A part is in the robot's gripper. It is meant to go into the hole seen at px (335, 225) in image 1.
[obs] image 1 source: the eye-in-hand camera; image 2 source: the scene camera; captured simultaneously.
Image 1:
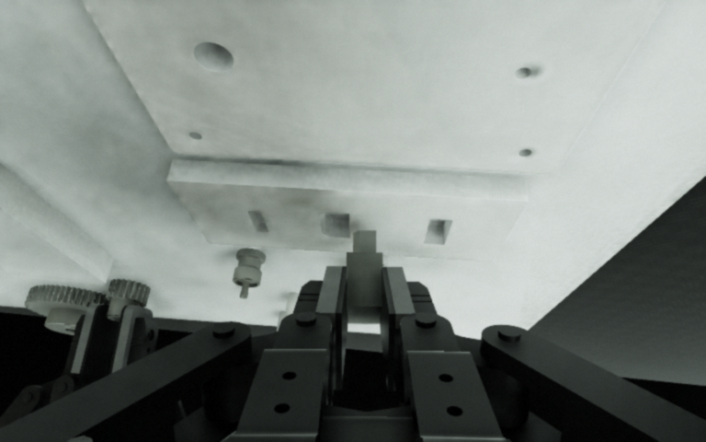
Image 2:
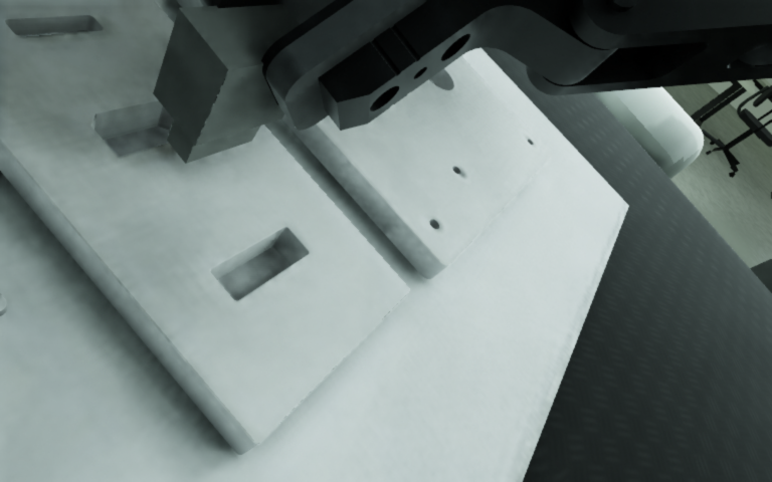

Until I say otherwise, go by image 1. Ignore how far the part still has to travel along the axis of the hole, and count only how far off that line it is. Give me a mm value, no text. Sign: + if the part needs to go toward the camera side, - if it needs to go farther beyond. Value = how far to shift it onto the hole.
-4.9
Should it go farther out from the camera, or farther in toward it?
Farther out from the camera, 4.9 mm.
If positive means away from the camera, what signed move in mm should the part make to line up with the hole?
+4.9 mm
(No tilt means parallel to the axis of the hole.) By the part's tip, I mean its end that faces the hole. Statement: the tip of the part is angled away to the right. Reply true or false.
false
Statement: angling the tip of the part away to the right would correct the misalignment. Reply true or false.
true
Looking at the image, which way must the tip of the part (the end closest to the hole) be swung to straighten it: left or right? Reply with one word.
right
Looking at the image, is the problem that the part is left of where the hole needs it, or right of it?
It's right of it.
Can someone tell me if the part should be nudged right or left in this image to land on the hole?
It should be nudged left.
